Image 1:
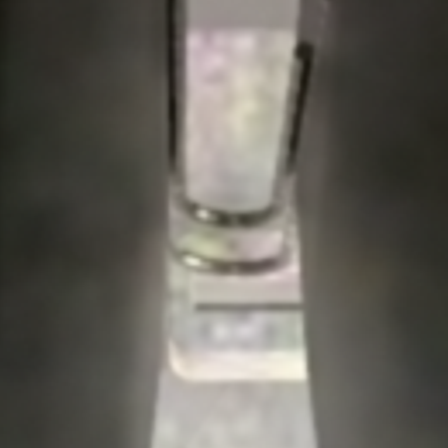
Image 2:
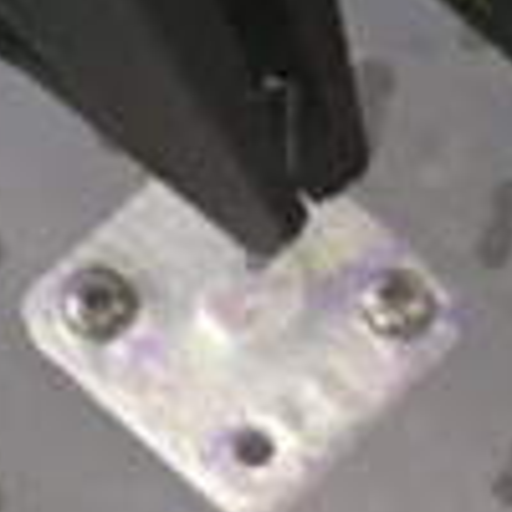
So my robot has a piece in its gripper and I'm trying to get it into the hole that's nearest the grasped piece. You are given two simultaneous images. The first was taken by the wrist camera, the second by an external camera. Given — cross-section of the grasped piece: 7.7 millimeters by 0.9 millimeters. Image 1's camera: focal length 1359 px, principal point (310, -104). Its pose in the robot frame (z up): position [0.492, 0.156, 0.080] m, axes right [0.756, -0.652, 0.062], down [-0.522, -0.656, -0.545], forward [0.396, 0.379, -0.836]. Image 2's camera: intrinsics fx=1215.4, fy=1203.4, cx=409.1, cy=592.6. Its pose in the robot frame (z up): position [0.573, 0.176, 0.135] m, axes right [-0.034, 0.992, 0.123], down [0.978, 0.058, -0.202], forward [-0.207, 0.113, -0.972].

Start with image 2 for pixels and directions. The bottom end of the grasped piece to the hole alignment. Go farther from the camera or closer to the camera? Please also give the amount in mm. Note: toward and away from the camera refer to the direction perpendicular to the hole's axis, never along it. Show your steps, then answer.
Image 2: bottom at (271, 261), hole at (248, 283)
Image 1: bottom at (223, 270), hole at (279, 290)
Let g be the gap along the axis, d the offset away from image 2's camera, and s the offset to the right in image 2
s ≈ 2.6 mm
In image 2 it looks 2.6 mm out along the axis: 0.44 g + 0.9 d - 0.02 s = 2.6
In image 1 it looks 0.6 mm out along the axis: 0.29 g - 0.75 d + 0.6 s = 0.6
Solving: g = 1.9 mm, d = 2.0 mm
=> 2.0 mm closer

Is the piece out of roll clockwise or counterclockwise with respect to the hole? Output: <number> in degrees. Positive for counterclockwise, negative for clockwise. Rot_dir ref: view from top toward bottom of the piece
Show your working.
Across its bottom, its midline runs from (252, 275) to (290, 246)
Matched to the hole, that would run from (254, 277) to (288, 244)
So it's rolled about 6° clockwise
=> -6

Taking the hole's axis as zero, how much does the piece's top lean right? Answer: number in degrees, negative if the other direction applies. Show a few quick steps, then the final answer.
Bottom at (271, 261)
30 mm back along its center line: (272, 110)
If it were straight, that would be at (275, 107)
The difference has a component of 2.8 px left
At about 11.11 px/mm, that's 2.8 / 11.11 = 0.3 mm
Its top leans asin(0.3 / 30) = 1° that way, so its bottom points right
=> -1

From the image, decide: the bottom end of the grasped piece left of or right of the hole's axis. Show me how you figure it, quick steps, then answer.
Bottom at (271, 261), hole at (248, 283)
Gap along the axis ≈ 1.9 mm
Pushed straight in, it lands at (271, 268)
Its miss has a component of 22.3 px right
Scale that way ≈ 8.7 px/mm
Offset = 22.3 / 8.7 = 2.6 mm
=> Right

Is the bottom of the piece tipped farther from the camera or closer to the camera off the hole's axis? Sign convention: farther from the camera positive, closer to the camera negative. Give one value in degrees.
+1
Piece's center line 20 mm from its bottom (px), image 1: (234, 125)
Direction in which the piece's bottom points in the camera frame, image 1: [-0.08, 0.55, 0.83]
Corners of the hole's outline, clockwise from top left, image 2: (211, 305), (270, 249), (284, 262), (226, 318)
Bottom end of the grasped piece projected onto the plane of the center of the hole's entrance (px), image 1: (223, 280)

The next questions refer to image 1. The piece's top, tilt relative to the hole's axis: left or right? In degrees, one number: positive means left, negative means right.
-1
